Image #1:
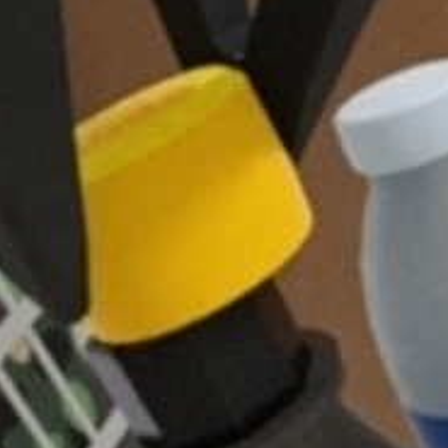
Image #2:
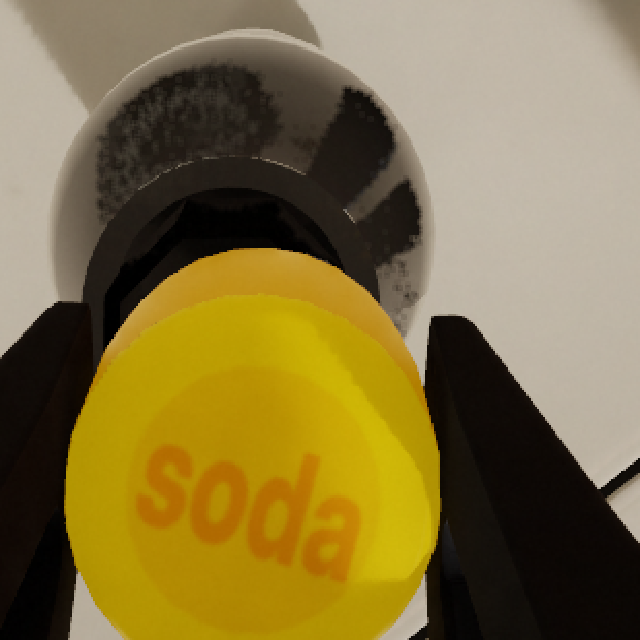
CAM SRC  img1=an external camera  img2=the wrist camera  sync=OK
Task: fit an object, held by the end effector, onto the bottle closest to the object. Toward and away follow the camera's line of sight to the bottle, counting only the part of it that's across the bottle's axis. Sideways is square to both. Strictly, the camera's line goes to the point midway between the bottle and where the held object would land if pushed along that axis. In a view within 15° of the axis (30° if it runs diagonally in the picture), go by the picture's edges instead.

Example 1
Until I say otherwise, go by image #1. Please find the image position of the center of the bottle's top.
(170, 298)
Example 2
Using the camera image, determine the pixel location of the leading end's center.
(199, 268)
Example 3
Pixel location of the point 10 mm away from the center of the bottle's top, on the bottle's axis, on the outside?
(129, 225)
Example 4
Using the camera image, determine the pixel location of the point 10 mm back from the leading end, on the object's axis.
(158, 193)
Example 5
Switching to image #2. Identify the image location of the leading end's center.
(258, 411)
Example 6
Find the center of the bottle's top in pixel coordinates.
(225, 347)
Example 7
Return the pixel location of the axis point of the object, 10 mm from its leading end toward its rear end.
(255, 452)
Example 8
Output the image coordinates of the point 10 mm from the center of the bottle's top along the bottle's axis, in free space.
(220, 379)
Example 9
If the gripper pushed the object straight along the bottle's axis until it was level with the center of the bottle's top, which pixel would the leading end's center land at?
(259, 403)
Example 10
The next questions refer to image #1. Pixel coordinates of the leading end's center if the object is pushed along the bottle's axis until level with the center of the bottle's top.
(209, 286)
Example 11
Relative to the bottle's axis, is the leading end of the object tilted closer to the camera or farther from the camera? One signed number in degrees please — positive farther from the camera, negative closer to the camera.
1.1
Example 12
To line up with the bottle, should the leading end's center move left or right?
left
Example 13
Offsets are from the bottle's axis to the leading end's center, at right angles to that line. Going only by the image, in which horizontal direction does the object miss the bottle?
Rightward
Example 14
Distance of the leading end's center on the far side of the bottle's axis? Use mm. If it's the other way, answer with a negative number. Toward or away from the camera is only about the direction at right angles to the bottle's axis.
-3
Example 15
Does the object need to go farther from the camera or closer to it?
Farther from the camera, by 3 mm.
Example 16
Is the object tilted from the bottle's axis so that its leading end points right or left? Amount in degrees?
0.4 degrees right
